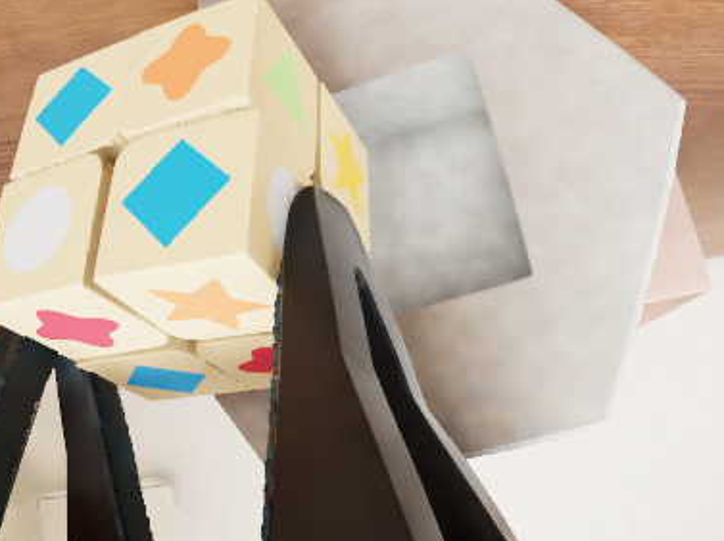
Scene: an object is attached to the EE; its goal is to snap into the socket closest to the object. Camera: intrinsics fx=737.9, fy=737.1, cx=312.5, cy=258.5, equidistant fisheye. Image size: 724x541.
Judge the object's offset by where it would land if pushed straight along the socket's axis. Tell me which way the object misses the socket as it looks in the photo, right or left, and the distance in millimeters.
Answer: Left, 24 millimeters
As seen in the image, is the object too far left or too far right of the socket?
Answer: Too far left
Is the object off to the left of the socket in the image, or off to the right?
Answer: It's off to the left.
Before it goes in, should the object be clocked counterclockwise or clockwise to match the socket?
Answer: counterclockwise
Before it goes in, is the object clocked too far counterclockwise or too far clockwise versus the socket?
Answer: clockwise
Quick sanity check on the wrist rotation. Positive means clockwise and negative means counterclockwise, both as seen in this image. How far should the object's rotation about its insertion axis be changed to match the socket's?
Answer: -5°
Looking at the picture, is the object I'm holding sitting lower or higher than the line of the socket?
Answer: lower
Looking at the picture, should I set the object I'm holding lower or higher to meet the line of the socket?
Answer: higher
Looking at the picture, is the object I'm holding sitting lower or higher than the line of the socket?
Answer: lower
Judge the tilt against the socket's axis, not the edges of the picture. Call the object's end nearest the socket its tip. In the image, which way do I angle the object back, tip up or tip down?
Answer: Tip up
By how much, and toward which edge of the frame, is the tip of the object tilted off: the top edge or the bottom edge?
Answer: 13° toward the bottom edge
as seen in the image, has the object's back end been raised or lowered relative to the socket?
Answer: it's been raised.
